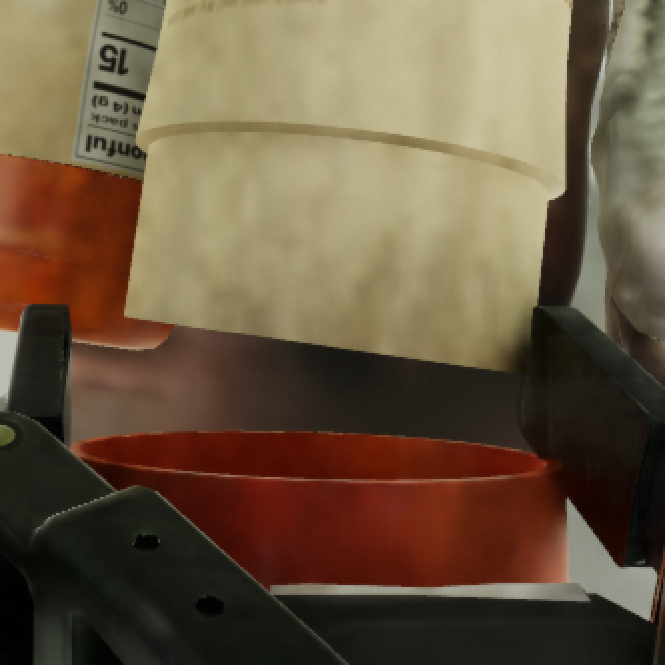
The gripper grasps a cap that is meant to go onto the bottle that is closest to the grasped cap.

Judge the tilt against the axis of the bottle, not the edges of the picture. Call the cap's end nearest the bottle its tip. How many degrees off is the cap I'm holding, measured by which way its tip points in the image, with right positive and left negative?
-7°
